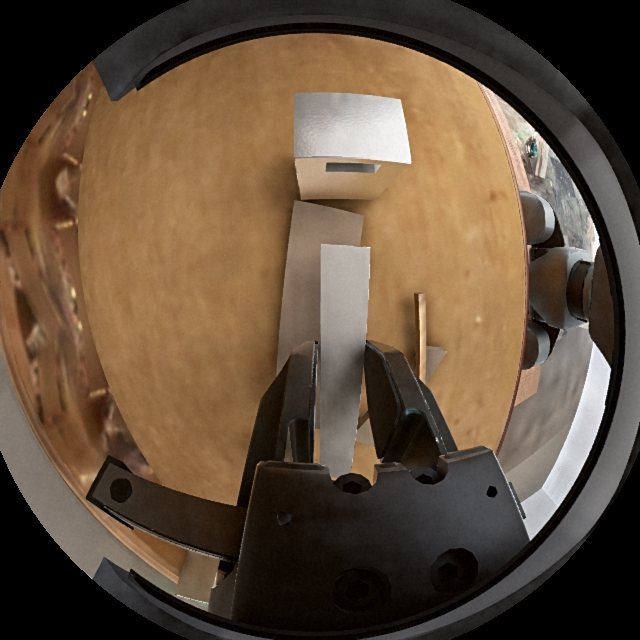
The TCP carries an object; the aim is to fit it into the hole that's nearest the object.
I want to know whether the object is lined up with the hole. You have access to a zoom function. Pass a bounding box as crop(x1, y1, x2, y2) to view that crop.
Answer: crop(190, 150, 540, 500)
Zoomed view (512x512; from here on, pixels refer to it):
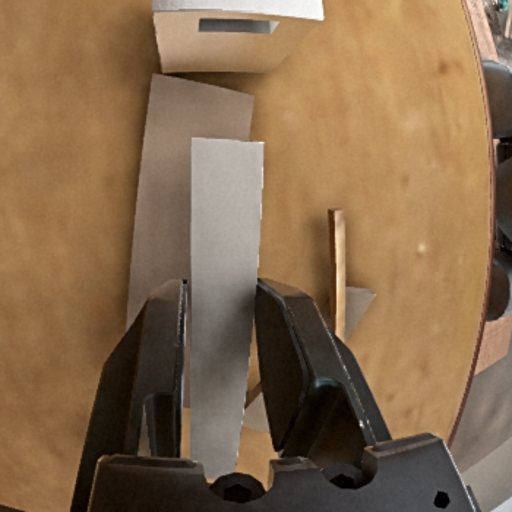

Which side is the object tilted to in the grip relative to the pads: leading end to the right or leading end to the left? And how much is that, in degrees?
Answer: right, 0.5°

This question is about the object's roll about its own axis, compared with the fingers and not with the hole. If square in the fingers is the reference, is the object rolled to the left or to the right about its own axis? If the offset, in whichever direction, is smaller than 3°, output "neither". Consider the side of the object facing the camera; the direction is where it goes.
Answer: left

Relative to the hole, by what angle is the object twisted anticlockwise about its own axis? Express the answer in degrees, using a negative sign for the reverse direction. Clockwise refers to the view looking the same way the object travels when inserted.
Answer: 11.0

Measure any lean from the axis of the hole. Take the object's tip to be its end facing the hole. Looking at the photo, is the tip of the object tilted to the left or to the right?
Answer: To the right.

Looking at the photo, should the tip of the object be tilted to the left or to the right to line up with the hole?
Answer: To the left.
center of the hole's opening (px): [237, 25]
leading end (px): [228, 139]
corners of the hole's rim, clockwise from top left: [199, 18], [279, 21], [270, 34], [197, 31]
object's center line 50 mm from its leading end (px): [221, 305]
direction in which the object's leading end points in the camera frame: [0.02, -0.97, -0.23]
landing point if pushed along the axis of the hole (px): [223, 29]
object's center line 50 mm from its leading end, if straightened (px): [230, 306]
